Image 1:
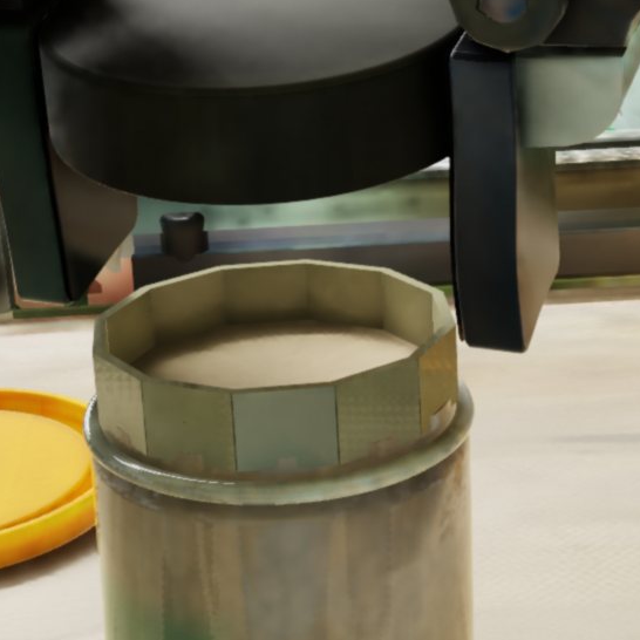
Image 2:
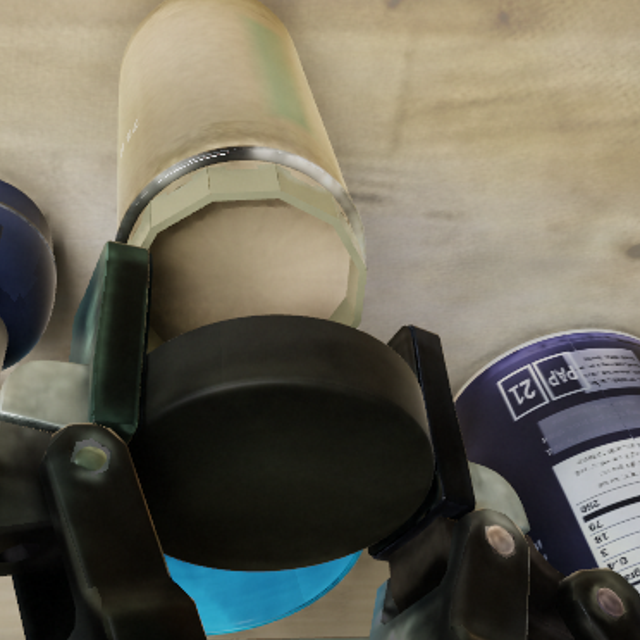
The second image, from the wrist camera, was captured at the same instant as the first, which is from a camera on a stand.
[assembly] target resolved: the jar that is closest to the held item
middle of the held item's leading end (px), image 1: (270, 113)
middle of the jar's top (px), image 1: (272, 320)
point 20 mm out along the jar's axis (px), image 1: (262, 162)
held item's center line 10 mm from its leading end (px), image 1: (262, 31)
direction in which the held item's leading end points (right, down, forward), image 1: [0.08, 0.90, 0.43]
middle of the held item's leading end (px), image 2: (264, 425)
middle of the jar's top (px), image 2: (244, 302)
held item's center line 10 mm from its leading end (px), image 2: (268, 475)
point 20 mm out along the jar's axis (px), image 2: (254, 373)
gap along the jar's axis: 27.2 mm
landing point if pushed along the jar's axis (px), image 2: (250, 324)
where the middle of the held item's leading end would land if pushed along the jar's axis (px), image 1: (284, 334)

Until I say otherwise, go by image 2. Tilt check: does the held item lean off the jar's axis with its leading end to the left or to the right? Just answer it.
right

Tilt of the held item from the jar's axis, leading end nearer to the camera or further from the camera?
nearer

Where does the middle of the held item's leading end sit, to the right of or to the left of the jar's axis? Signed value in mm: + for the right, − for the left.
0.6

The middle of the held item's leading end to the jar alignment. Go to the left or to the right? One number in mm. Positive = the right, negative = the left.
-0.6

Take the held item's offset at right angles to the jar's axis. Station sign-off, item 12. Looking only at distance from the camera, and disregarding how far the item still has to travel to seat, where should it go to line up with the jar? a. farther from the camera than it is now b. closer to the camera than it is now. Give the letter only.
b

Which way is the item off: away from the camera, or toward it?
away

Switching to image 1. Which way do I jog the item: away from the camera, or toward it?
away

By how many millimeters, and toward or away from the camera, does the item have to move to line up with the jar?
4.9 mm away from the camera.
